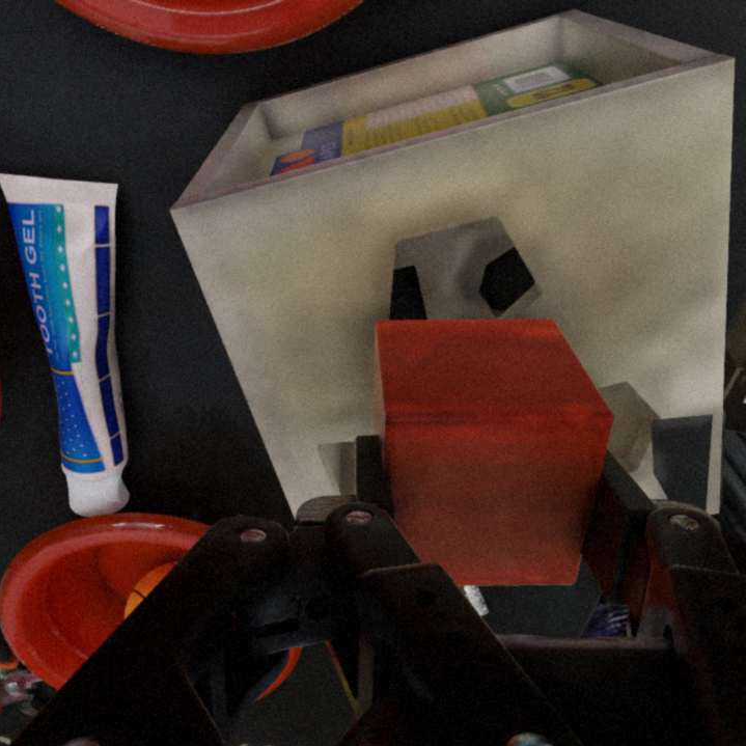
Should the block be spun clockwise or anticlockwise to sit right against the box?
anticlockwise
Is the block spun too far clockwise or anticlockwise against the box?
clockwise
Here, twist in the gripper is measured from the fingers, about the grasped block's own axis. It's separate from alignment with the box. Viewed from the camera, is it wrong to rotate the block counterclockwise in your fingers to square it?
Yes
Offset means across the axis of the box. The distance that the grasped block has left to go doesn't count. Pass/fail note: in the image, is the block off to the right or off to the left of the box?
Off to the left
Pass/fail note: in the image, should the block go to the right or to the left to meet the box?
To the right
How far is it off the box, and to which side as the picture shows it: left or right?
7 mm to the left
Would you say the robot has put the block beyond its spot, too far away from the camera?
No
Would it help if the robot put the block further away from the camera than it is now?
Yes
